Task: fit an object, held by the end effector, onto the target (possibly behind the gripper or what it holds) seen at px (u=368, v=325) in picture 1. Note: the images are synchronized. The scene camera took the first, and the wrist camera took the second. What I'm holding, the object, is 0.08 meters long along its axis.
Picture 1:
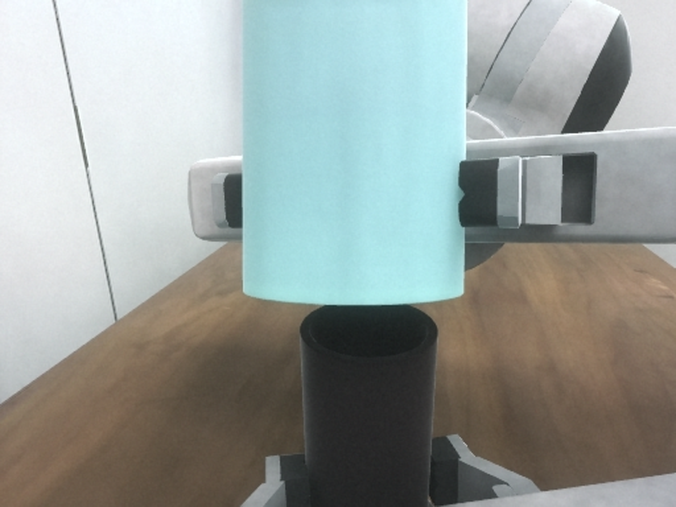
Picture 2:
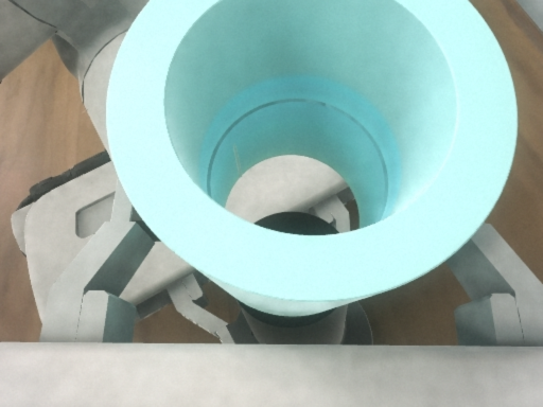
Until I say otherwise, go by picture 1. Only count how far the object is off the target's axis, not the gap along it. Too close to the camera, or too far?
Too close.
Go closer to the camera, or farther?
Farther.
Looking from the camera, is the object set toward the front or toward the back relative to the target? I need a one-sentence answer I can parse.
It is set toward the front.
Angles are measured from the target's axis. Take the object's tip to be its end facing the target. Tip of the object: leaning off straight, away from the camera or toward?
Toward
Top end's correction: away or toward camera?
toward
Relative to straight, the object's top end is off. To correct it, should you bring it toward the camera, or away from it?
toward
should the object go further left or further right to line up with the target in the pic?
further right
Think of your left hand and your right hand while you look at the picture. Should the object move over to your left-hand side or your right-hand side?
It should move over to the right-hand side.
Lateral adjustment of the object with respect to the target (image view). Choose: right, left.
Right
